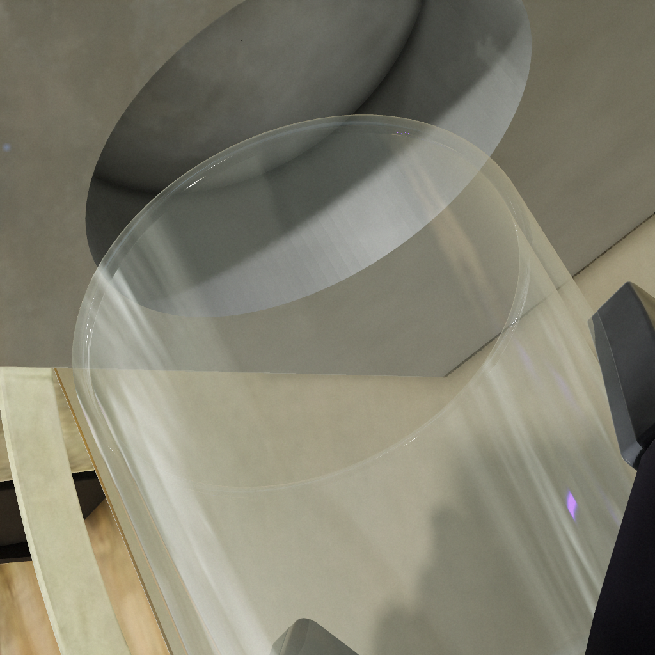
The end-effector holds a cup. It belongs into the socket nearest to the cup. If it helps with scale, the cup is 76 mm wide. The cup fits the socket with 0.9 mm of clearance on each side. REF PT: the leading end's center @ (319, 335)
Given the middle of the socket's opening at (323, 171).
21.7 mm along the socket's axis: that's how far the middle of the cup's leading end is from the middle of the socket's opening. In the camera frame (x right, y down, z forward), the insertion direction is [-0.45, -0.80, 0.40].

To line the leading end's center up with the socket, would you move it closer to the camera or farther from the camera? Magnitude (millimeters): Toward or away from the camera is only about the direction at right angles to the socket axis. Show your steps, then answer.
Leading end at (319, 335), socket at (323, 171)
Gap along the axis ≈ 21.7 mm
Pushed straight in, it lands at (262, 234)
Its miss has a component of 22.9 px farther from the camera
Scale that way ≈ 3.26 px/mm
Offset = 22.9 / 3.26 = 7.0 mm
Answer: 7.0 mm closer
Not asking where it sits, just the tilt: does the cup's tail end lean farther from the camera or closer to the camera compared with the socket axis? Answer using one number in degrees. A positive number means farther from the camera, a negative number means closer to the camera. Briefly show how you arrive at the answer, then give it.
If it were straight, the cup would be seen about 67° from end-on
It's seen about 46° from end-on
Its tail end leans 67 - 46 = 21° closer to the camera, so its leading end points farther from the camera
Answer: -21
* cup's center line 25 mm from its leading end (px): (379, 450)
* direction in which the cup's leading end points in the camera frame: [-0.34, -0.62, 0.70]
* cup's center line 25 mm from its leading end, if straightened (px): (394, 471)
